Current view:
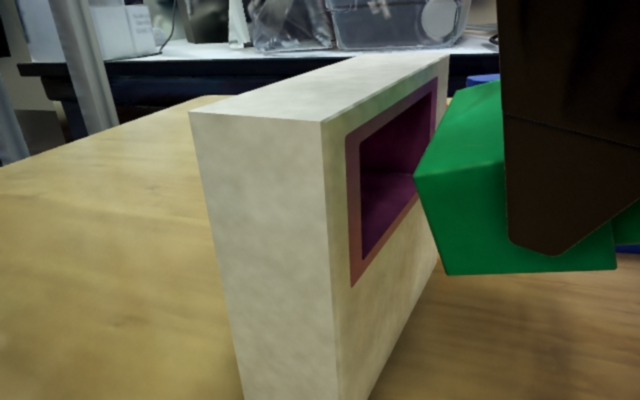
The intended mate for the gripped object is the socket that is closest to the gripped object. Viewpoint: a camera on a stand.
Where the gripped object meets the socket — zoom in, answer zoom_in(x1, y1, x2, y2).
zoom_in(260, 30, 540, 310)
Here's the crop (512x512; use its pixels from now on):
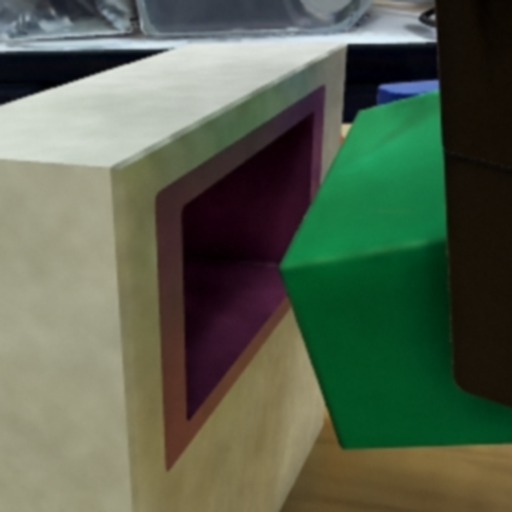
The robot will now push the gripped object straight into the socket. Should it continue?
Not yet. Swing the gripped object's back end 16.5 degrees toward the bottom of the picture and 5.3 degrees away from the viewer, pivoting on its leading end. Roll it 8.0 degrees clockwise, as seen from its back end. Then guide it straight in.
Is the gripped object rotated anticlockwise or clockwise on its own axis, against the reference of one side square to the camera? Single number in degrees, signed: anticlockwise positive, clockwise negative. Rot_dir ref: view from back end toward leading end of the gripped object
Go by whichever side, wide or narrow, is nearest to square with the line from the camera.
25.8
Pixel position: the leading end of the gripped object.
(351,258)
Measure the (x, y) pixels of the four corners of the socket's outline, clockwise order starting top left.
(181,207), (314,110), (306,269), (186,424)
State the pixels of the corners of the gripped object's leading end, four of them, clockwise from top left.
(358,109), (397,252), (341,452), (277,267)
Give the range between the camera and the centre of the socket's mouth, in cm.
14.1 cm
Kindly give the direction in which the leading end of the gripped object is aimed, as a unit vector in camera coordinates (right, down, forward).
[-0.83, 0.13, 0.54]
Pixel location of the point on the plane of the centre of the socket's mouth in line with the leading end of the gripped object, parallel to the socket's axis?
(258,247)
